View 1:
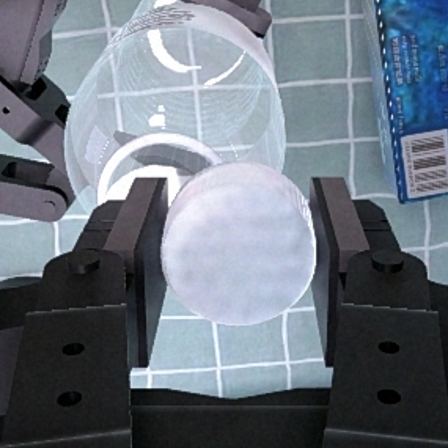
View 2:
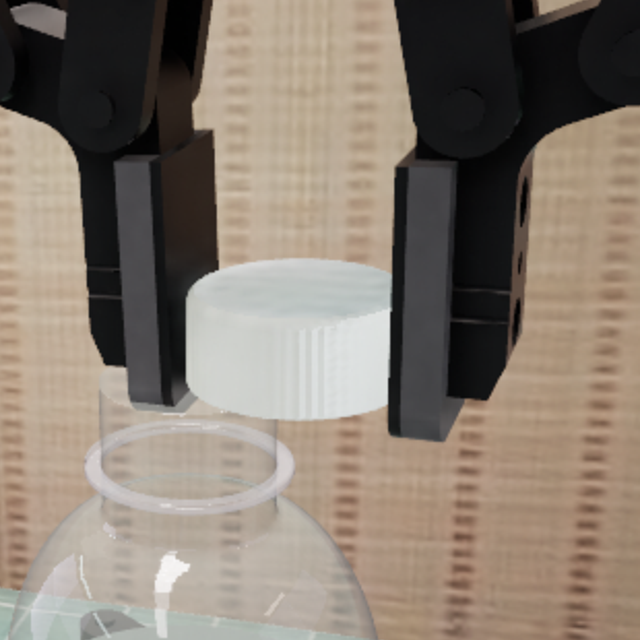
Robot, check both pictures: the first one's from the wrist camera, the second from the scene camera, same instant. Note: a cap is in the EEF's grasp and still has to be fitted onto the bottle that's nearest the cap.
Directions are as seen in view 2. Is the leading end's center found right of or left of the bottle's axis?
right

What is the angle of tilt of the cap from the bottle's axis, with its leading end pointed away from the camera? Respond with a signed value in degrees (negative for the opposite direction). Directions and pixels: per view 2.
-1

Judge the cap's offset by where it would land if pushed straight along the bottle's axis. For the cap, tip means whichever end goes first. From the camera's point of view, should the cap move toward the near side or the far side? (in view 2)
Toward the far side.

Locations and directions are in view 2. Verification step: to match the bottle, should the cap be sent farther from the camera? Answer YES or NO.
YES

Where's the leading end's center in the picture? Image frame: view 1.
(239, 229)

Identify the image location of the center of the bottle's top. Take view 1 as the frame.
(161, 223)

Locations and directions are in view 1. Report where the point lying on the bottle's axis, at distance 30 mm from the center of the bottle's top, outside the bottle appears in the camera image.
(146, 298)

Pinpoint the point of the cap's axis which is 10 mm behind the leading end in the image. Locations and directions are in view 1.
(239, 250)

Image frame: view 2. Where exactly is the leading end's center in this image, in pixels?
(296, 380)

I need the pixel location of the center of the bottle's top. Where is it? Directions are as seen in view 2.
(187, 379)

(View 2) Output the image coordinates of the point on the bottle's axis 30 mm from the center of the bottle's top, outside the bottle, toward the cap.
(184, 179)

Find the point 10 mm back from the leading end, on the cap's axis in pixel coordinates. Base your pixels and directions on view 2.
(296, 312)

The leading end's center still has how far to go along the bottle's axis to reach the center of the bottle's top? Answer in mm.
2 mm

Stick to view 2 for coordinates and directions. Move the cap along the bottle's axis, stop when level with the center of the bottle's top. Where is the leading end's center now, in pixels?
(296, 392)

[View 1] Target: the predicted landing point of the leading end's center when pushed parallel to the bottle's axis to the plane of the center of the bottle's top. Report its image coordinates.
(239, 225)
